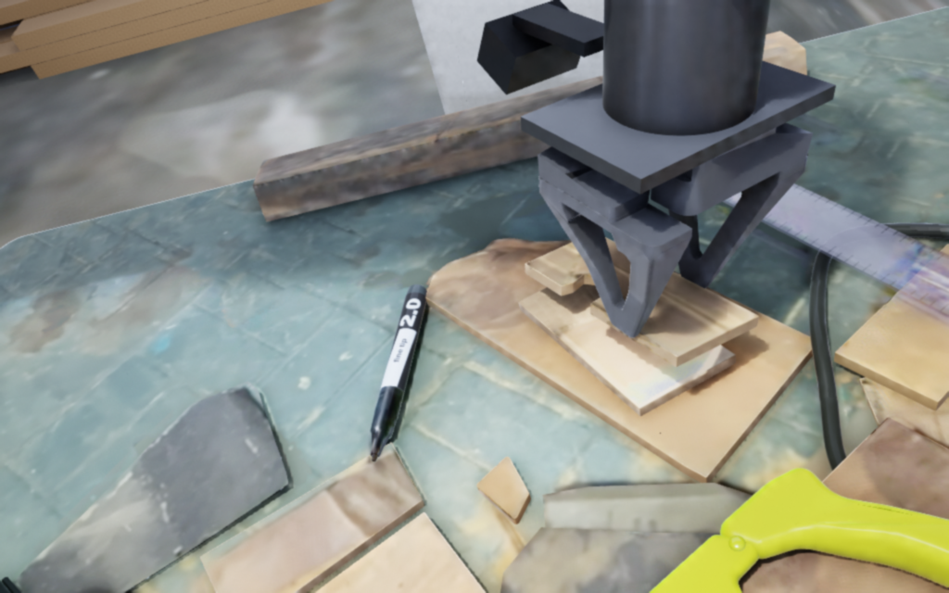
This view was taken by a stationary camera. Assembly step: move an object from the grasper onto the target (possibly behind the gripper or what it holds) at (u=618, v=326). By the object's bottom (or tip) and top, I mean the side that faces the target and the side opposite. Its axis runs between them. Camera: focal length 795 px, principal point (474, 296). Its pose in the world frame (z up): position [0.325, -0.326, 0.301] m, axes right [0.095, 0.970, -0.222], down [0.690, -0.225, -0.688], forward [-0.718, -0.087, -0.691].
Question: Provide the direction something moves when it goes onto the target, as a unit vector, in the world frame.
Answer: [0.00, 0.00, -1.00]
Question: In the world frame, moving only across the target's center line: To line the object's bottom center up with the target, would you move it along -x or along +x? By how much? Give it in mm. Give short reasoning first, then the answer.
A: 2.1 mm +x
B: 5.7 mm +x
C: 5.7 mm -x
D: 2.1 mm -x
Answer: Move right ≈ -8.3 mm, along [0.13, 0.99, 0.00]
Move farther from the camera ≈ 1.0 mm, along [-0.99, 0.13, 0.00]
x: -8.3 × 0.13 + 1.0 × -0.99 = -2.1 mm
Answer: D
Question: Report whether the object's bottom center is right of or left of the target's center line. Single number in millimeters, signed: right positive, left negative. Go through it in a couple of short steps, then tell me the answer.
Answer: Bottom at (632, 298), target at (618, 326)
Gap along the axis ≈ 20.3 mm
Pushed straight on, it lands at (635, 325)
Its miss has a component of 16.8 px right
Scale that way ≈ 2.03 px/mm
Offset = 16.8 / 2.03 = 8.3 mm
Answer: 8.3
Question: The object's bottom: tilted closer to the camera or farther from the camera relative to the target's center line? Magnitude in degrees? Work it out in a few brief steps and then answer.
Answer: Bottom at (632, 298)
10 mm back along its center line: (631, 280)
If it were straight, that would be at (630, 283)
The difference has a component of 2.8 px farther from the camera
At about 1.49 px/mm, that's 2.8 / 1.49 = 1.9 mm
Its top leans asin(1.9 / 10) = 11° that way, so its bottom points closer to the camera
Answer: 11° closer
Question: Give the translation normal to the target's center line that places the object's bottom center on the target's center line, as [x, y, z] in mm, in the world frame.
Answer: [-2.1, -8.1, 0.0]
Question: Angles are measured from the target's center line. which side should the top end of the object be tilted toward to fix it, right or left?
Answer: left
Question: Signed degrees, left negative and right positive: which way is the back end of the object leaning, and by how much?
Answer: +5°
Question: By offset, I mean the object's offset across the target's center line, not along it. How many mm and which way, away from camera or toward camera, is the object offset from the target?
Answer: 1.0 mm toward the camera.
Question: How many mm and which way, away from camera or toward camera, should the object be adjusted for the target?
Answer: 1.0 mm away from the camera.
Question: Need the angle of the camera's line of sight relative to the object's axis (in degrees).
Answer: 55
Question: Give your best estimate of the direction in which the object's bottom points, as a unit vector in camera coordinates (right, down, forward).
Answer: [0.13, 0.82, 0.56]
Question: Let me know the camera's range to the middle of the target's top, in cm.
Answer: 40.7 cm
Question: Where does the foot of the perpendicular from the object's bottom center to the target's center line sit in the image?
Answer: (614, 298)
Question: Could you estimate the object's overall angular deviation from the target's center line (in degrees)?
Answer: 12
